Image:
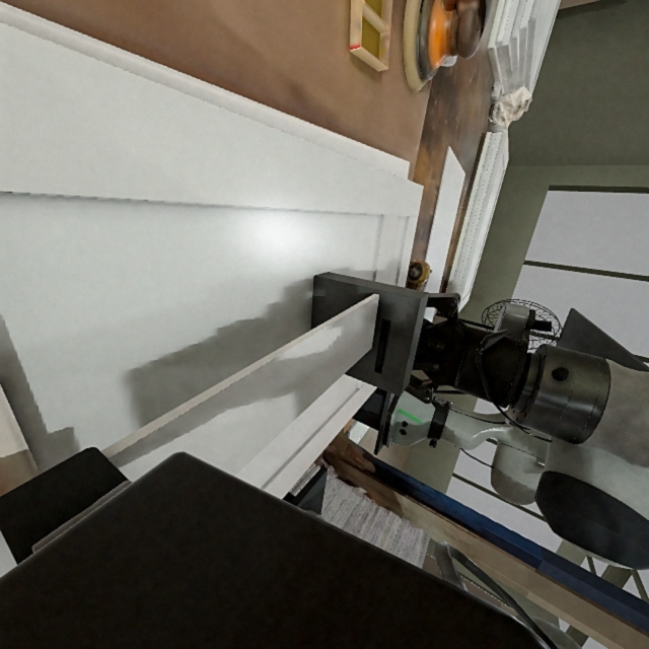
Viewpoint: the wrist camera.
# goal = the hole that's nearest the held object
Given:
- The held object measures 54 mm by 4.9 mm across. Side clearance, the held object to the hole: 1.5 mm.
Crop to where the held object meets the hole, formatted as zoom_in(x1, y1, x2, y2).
zoom_in(200, 200, 470, 470)
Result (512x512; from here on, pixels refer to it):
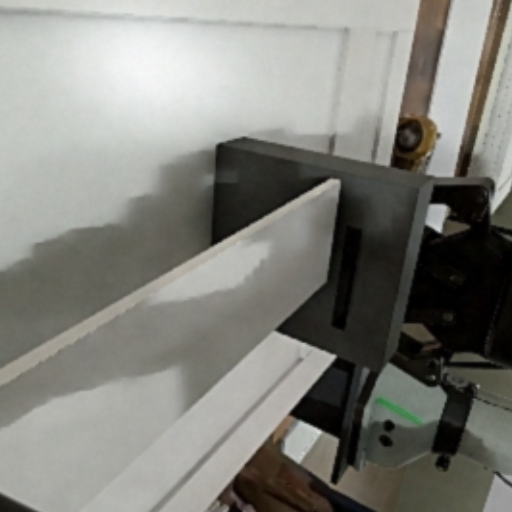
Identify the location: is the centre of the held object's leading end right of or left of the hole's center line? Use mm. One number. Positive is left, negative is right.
9.3
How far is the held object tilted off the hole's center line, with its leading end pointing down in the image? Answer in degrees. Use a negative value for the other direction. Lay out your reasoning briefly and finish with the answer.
Leading end at (328, 231)
50 mm back along its center line: (280, 268)
If it were straight, that would be at (280, 265)
The difference has a component of 3.3 px down in the image
At about 2.2 px/mm, that's 3.3 / 2.2 = 1.5 mm
Its rear end leans asin(1.5 / 50) = 2° that way, so its leading end points up in the image
So: -2
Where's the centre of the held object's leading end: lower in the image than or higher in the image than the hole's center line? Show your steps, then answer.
Leading end at (328, 231), hole at (345, 279)
Gap along the axis ≈ 3.3 mm
Pushed straight in, it lands at (331, 230)
Its miss has a component of 46.2 px up in the image
Scale that way ≈ 1.86 px/mm
Offset = 46.2 / 1.86 = 24.8 mm
So: Higher
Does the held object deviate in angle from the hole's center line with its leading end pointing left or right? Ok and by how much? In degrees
0 deg
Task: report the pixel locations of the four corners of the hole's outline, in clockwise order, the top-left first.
(347, 225), (362, 229), (344, 330), (330, 325)
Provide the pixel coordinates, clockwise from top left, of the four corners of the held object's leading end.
(331, 178), (341, 180), (326, 281), (317, 278)
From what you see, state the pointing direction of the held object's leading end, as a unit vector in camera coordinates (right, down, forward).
[0.54, -0.32, 0.78]
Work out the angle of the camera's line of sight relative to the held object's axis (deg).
30 deg
